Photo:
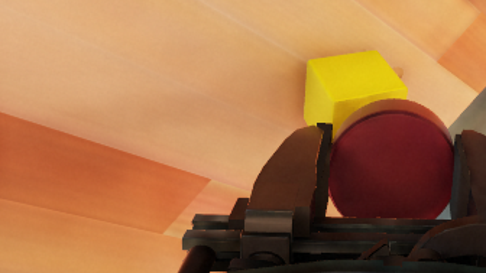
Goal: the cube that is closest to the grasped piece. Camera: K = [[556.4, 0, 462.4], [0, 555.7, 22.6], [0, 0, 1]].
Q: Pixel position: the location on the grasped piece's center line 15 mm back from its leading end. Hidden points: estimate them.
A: (392, 173)
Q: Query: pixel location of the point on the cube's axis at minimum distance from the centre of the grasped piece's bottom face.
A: (392, 161)
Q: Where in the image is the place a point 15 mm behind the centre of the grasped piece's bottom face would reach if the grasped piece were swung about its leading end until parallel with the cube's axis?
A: (412, 185)
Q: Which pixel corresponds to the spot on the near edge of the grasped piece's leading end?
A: (367, 102)
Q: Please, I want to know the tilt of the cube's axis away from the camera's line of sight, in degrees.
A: 47 degrees
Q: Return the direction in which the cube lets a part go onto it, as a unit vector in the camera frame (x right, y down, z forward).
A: [-0.52, -0.48, 0.71]
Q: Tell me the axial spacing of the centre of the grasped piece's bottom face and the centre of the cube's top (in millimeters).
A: 20.0 mm
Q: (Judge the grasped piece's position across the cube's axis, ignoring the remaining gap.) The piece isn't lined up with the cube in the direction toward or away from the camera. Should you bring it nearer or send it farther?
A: Farther
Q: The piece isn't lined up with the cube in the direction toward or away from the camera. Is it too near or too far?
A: Too near
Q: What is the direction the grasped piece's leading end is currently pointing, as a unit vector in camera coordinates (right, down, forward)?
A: [-0.12, -0.13, 0.98]
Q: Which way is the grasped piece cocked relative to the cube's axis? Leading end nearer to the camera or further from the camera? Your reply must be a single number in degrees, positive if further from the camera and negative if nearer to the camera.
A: 33
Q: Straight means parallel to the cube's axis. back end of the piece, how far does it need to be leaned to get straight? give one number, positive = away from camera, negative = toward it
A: +33°
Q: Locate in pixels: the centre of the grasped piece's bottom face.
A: (392, 156)
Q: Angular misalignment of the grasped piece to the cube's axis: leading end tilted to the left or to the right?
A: right
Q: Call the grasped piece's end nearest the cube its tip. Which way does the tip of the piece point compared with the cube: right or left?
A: Right
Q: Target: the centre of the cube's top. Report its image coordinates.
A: (369, 126)
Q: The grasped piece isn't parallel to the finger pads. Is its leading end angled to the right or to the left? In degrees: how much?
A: 0 degrees
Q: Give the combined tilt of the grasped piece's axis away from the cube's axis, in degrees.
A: 35 degrees
